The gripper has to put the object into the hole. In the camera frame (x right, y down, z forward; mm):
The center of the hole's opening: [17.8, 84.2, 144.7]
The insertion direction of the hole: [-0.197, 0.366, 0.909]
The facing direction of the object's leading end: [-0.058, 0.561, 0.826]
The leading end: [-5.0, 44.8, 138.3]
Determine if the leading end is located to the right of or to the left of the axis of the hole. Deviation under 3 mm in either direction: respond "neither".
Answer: Left
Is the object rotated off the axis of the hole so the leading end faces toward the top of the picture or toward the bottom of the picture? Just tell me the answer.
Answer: Down
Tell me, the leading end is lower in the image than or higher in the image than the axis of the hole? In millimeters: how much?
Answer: Higher, 34.1 mm
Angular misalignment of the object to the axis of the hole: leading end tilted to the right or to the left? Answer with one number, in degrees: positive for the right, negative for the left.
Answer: 8
